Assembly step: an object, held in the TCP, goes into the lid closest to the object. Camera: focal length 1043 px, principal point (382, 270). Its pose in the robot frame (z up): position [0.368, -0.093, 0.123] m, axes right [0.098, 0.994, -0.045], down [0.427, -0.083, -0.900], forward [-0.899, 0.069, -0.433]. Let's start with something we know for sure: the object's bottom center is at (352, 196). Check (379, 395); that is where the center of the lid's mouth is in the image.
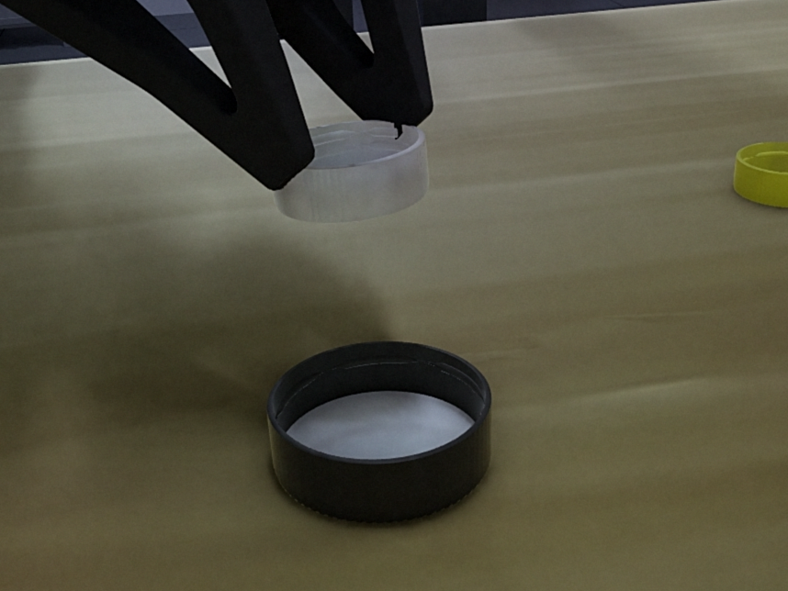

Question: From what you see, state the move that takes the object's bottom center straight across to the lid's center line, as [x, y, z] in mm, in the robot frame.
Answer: [18.4, 1.9, 0.0]

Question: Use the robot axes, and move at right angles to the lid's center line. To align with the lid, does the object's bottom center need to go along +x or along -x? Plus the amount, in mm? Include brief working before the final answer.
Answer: Move right ≈ 2.9 mm, along [0.06, 1.00, 0.00]
Move farther from the camera ≈ -18.3 mm, along [-1.00, 0.06, 0.00]
x: 2.9 × 0.06 + -18.3 × -1.0 = 18.5 mm
Final answer: 18.5 mm +x

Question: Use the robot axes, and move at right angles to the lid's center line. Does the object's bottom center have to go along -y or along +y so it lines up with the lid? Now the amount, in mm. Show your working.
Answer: Move right ≈ 2.9 mm, along [0.06, 1.00, 0.00]
Move farther from the camera ≈ -18.3 mm, along [-1.00, 0.06, 0.00]
y: 2.9 × 1.0 + -18.3 × 0.06 = 1.8 mm
Final answer: 1.8 mm +y

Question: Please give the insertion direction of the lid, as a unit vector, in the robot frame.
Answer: [0.00, 0.00, -1.00]

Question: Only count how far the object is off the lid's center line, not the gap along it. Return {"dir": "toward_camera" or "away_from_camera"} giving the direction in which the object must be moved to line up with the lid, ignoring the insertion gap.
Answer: {"dir": "toward_camera"}

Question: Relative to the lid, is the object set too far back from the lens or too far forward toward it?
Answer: Too far back from the lens, 18.3 mm.

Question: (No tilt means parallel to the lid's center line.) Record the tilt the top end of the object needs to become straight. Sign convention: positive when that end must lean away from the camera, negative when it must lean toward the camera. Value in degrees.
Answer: -2°

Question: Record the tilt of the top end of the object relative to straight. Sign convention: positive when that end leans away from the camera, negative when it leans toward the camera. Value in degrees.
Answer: 2°
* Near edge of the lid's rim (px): (383, 459)
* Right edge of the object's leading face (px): (429, 188)
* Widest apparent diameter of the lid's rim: 212 px
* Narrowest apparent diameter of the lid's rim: 115 px
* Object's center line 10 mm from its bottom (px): (346, 147)
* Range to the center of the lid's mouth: 20.2 cm
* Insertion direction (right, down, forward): [0.05, 0.90, 0.43]
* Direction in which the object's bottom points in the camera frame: [0.10, 0.91, 0.40]
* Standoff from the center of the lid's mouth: 34.2 mm
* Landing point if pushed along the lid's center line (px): (361, 349)
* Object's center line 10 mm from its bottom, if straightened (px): (349, 147)
